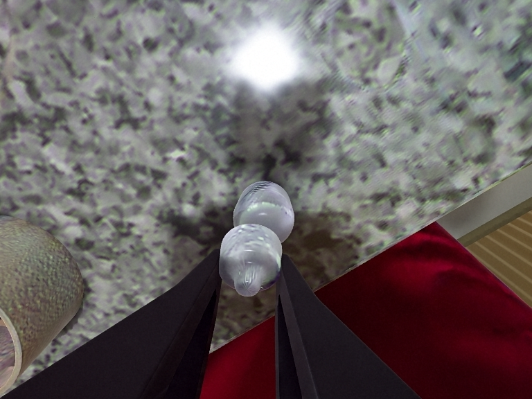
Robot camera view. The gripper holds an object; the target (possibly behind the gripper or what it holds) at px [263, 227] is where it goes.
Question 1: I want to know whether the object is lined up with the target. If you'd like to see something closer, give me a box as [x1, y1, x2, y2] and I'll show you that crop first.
[180, 200, 310, 330]
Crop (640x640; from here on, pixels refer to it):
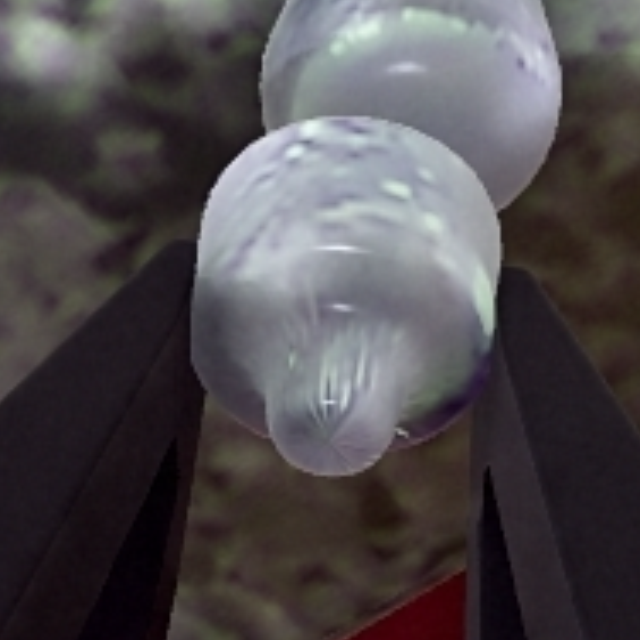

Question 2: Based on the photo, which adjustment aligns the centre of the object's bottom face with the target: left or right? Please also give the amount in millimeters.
right, 4 mm

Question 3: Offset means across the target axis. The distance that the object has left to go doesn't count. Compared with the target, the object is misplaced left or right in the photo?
Left

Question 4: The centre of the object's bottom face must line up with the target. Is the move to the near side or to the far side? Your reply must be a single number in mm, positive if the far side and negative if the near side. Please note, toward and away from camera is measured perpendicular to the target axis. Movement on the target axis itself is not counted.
2

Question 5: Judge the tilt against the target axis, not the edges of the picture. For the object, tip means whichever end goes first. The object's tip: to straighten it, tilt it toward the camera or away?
Away, by 13.1°.

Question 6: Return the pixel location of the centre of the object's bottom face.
(353, 229)

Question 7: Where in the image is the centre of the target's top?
(407, 133)

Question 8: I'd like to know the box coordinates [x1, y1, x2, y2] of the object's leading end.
[206, 109, 500, 338]

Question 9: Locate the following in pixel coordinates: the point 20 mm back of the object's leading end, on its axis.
(330, 430)

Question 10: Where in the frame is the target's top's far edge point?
(399, 217)

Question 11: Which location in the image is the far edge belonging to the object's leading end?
(343, 338)

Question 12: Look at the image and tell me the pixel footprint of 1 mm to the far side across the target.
10.0

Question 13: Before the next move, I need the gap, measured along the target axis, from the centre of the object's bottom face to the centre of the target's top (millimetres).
23 mm

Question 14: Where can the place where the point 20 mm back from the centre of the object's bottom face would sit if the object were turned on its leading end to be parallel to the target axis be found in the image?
(333, 374)
